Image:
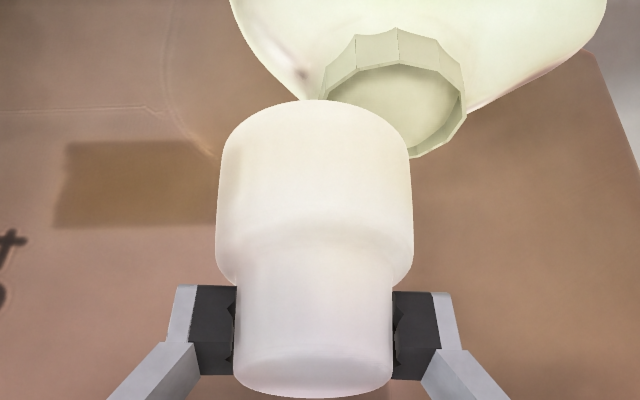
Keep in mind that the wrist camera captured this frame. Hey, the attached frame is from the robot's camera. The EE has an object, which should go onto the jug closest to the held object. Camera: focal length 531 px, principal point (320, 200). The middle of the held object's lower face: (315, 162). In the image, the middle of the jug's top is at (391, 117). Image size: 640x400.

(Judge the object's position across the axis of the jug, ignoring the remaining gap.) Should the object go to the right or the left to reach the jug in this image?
The right
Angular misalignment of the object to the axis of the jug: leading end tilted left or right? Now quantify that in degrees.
0°
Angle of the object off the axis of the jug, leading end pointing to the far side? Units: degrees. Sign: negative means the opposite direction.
1
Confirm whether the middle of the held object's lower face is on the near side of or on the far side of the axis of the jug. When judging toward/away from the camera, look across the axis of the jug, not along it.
near side
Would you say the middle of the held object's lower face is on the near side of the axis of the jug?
yes
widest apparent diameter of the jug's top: 152 px
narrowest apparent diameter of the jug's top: 100 px
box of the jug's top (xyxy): [315, 60, 467, 162]
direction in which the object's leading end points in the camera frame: [0.01, -0.83, 0.56]
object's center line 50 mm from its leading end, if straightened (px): (312, 315)
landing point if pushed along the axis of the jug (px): (316, 110)
